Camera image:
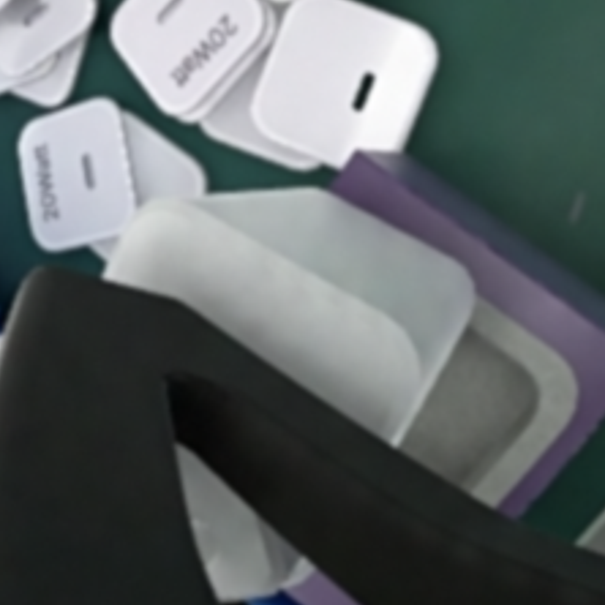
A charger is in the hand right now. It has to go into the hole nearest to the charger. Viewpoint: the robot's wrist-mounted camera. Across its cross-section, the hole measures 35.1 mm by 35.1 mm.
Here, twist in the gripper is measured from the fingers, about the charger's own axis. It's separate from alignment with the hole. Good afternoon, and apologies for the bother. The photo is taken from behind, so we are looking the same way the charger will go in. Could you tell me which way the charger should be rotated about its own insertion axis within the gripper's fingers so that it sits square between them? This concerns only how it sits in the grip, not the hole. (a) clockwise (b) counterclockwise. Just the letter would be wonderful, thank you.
a
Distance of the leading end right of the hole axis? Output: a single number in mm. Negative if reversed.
-8.0
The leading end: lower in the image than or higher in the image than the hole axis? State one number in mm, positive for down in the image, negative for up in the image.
-13.8
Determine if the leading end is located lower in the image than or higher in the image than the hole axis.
higher
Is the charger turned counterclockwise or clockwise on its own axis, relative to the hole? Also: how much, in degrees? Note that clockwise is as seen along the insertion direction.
8° counterclockwise
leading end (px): [341, 321]
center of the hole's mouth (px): [395, 409]
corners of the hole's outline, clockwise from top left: [368, 250], [557, 390], [418, 550], [248, 419]
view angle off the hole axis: 22°
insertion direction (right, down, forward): [0.30, 0.01, 0.96]
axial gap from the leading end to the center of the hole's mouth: 2.0 mm
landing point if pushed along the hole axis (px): [345, 319]
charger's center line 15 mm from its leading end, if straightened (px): [308, 343]
